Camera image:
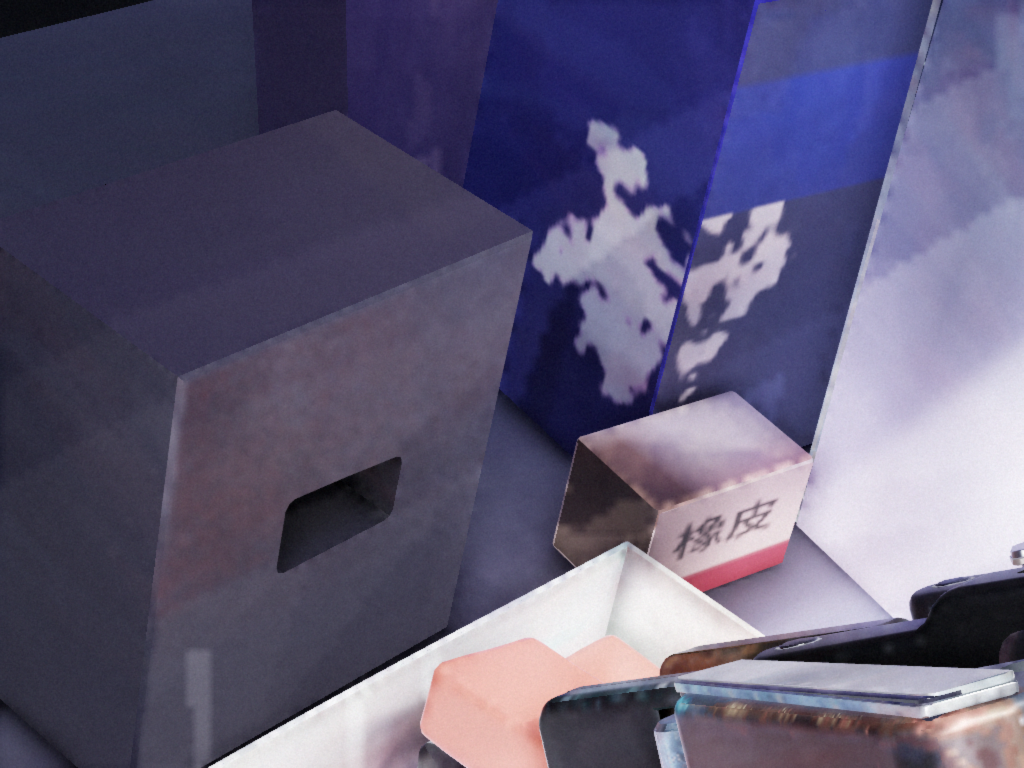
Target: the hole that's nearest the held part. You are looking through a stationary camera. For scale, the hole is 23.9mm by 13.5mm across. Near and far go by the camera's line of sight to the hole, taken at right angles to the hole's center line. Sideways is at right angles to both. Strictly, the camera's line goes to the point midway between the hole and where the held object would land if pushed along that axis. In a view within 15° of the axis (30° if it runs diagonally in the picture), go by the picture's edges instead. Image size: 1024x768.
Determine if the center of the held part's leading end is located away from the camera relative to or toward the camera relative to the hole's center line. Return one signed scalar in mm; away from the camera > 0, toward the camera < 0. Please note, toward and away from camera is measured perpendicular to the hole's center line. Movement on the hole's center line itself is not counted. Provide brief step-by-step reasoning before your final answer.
Leading end at (474, 678), hole at (340, 510)
Gap along the axis ≈ 30.9 mm
Pushed straight in, it lands at (321, 562)
Its miss has a component of 15.1 px away from the camera
Scale that way ≈ 3.46 px/mm
Offset = 15.1 / 3.46 = 4.4 mm
Final answer: 4.4

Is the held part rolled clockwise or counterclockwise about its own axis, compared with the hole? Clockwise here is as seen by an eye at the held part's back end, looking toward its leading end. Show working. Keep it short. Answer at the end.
Across its leading end, its midline runs from (464, 713) to (484, 642)
Matched to the hole, that would run from (469, 710) to (478, 644)
So it's rolled about 11° clockwise
Final answer: Clockwise

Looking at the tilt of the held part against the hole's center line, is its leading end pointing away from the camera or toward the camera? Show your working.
If it were straight, the held part would be seen about 65° from end-on
It's seen about 61° from end-on
Its back end leans 65 - 61 = 4° toward the camera, so its leading end points away from the camera
Final answer: Away

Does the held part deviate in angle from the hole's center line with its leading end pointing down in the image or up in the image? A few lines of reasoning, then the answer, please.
Leading end at (474, 678)
10 mm back along its center line: (527, 713)
If it were straight, that would be at (526, 717)
The difference has a component of 3.8 px up in the image
At about 7.32 px/mm, that's 3.8 / 7.32 = 0.5 mm
Its back end leans asin(0.5 / 10) = 3° that way, so its leading end points down in the image
Final answer: Down

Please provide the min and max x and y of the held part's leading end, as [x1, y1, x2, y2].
[416, 633, 528, 729]
